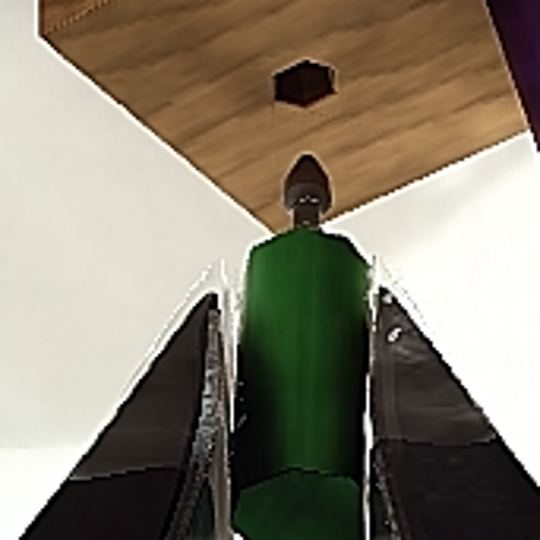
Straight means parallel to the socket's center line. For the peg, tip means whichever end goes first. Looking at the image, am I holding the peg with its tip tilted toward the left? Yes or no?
No
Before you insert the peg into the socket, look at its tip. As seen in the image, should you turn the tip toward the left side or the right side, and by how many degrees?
The left side, 6 degrees
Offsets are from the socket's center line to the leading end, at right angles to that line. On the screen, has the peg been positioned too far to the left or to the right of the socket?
It has been positioned too far to the left.
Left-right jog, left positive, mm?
-1 mm
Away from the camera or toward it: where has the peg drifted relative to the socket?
Away from it
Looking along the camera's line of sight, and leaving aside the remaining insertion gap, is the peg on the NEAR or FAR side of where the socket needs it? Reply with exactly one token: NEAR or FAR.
FAR
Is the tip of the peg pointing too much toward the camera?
No
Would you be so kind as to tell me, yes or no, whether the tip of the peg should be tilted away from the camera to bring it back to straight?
No
